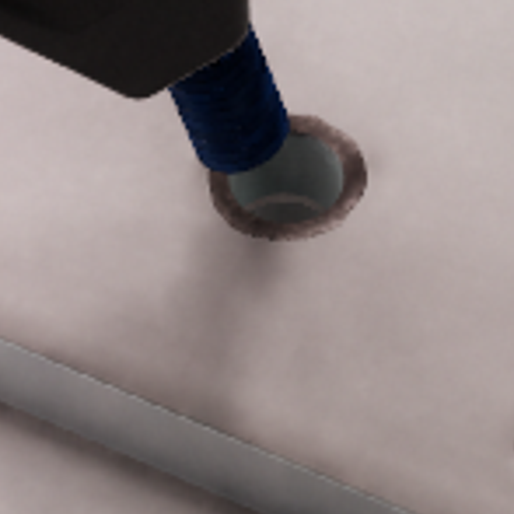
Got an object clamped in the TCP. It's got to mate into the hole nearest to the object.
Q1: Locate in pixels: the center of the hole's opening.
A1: (286, 176)
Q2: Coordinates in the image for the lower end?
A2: (242, 136)
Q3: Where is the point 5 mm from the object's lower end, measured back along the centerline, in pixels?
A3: (226, 97)
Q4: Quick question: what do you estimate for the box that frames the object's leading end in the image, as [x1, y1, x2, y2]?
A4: [194, 96, 291, 176]
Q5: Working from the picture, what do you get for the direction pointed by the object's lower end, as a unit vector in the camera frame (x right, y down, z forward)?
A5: [0.30, 0.62, 0.72]
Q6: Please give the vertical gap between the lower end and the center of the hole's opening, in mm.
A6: 6.5
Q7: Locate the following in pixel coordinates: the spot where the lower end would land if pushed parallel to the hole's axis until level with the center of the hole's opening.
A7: (241, 183)
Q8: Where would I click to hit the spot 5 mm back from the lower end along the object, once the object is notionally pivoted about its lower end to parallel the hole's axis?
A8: (243, 98)
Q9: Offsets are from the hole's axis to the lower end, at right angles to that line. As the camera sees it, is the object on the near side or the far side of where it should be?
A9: the near side
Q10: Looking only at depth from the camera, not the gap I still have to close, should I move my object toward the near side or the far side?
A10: Toward the far side.
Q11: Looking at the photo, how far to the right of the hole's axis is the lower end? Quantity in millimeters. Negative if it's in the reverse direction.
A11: -3.6
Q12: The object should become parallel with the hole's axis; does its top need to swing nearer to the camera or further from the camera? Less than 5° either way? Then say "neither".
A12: neither
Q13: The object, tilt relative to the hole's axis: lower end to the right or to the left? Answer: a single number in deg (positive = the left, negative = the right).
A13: -15
